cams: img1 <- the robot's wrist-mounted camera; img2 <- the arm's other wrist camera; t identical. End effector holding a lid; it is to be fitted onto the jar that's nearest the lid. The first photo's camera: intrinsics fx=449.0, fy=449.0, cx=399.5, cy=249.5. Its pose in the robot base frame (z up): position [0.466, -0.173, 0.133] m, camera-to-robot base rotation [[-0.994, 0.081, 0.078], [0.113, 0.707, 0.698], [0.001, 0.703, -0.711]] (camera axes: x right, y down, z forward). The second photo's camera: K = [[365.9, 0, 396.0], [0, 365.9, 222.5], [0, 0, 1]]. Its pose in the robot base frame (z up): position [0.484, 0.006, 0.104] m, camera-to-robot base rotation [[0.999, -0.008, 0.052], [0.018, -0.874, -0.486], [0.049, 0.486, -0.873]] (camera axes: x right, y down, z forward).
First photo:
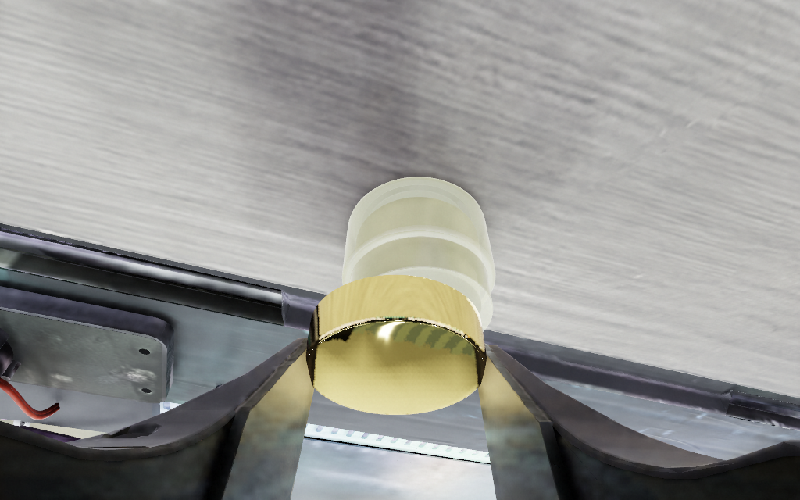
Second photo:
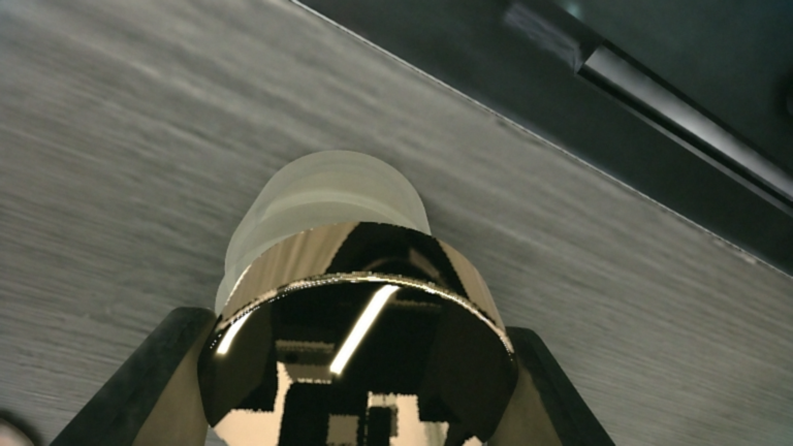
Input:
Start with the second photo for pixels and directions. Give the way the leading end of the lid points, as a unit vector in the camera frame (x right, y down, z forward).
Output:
[-0.05, -0.49, 0.87]

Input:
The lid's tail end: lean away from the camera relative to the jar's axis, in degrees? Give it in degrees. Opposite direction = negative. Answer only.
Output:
0

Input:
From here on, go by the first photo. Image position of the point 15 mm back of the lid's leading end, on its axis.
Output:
[395, 372]

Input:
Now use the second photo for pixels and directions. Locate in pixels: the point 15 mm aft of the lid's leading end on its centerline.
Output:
[361, 401]

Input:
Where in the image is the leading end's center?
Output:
[363, 335]

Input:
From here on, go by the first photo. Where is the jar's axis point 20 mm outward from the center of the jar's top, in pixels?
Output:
[422, 370]

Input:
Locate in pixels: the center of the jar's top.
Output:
[419, 316]

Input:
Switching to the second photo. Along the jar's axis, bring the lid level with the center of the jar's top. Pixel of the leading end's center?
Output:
[364, 320]

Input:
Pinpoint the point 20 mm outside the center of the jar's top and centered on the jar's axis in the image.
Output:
[315, 409]

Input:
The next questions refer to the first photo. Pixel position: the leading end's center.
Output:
[396, 331]

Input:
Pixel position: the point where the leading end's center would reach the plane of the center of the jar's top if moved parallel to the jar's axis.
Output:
[396, 320]

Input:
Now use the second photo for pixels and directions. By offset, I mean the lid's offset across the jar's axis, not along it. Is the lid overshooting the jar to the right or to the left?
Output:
right

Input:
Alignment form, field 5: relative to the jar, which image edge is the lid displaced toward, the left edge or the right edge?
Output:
Right edge

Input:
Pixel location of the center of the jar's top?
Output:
[328, 325]

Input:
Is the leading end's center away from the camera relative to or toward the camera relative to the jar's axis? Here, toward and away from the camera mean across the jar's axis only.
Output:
toward

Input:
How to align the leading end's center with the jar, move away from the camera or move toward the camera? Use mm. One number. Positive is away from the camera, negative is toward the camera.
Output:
2.1

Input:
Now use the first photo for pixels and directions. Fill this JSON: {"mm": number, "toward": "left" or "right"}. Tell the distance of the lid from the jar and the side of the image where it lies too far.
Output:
{"mm": 7.9, "toward": "left"}

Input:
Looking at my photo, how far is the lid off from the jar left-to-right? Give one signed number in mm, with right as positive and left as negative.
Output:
-7.9 mm
